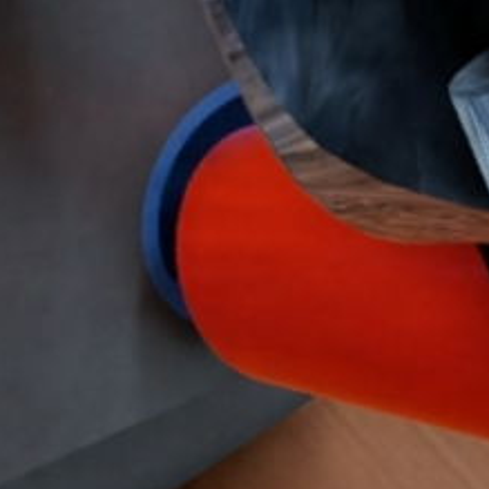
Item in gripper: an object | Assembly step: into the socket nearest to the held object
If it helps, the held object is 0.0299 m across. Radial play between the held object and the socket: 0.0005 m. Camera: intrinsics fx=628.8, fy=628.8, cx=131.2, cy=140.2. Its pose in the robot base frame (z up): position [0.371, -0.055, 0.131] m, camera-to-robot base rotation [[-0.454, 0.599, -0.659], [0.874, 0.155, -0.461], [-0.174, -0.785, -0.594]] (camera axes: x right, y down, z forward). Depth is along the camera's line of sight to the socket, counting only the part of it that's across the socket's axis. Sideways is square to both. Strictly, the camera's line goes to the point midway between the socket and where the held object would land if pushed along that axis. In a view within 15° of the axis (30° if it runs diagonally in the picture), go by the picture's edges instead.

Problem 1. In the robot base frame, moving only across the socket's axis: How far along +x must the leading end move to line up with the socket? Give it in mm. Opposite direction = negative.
-3.6
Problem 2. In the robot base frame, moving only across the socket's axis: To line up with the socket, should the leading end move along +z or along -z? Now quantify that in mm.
+z, 1.3 mm
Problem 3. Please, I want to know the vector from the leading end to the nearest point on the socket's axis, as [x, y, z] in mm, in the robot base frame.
[-3.6, 1.8, 1.3]
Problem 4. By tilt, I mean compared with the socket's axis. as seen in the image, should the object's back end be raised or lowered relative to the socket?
it should be lowered.
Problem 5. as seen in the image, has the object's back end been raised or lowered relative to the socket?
it's been raised.
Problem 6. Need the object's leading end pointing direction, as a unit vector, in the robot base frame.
[-0.24, -0.81, -0.54]
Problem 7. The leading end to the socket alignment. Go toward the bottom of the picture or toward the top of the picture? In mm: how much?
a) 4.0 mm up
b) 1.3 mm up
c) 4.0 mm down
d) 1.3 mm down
a
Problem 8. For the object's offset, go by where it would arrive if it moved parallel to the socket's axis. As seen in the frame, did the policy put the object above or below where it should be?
Below
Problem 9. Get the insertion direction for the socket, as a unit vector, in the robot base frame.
[-0.50, -0.83, -0.25]
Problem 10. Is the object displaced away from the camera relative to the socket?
No
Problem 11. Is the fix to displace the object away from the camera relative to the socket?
Yes
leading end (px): [277, 249]
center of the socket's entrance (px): [262, 204]
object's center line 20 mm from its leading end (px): [431, 248]
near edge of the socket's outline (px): [176, 156]
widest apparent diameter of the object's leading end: 257 px
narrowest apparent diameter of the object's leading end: 190 px
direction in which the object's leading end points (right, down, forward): [-0.50, 0.15, 0.85]
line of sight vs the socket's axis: 43.7°
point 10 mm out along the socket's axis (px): [317, 232]
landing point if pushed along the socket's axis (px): [240, 227]
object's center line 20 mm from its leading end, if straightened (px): [421, 332]
